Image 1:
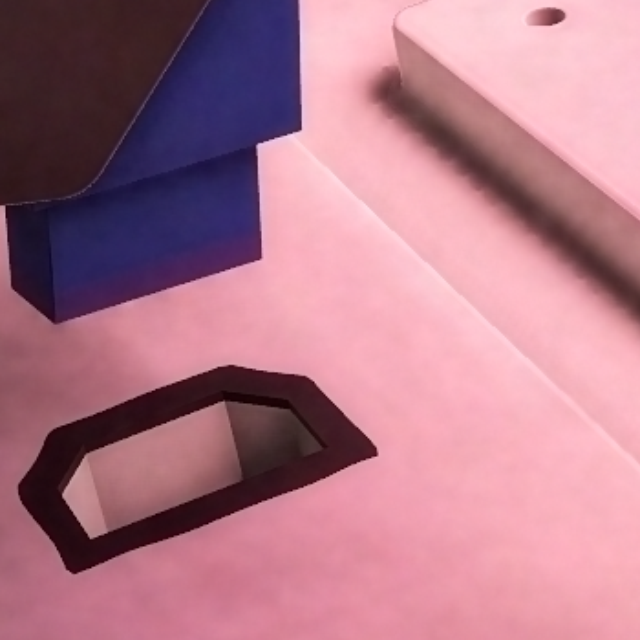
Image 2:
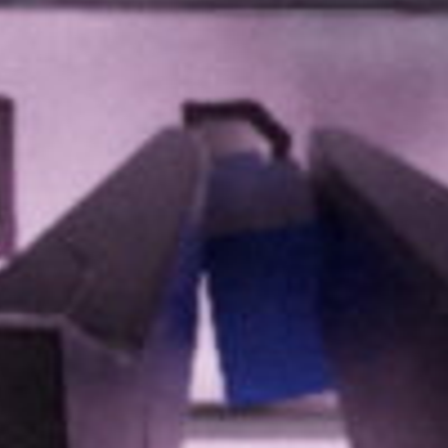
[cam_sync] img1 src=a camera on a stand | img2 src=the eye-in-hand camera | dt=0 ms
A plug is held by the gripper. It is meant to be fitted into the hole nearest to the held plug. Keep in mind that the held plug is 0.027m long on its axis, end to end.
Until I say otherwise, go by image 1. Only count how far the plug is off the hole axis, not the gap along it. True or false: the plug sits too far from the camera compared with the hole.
True
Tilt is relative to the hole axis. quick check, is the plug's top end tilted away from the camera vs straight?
yes
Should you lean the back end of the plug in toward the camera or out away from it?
toward
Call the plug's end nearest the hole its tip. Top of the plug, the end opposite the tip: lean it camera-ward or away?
Camera-ward
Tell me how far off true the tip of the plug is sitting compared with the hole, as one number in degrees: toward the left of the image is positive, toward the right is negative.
10°
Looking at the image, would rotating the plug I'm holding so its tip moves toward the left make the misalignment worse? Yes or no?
Yes
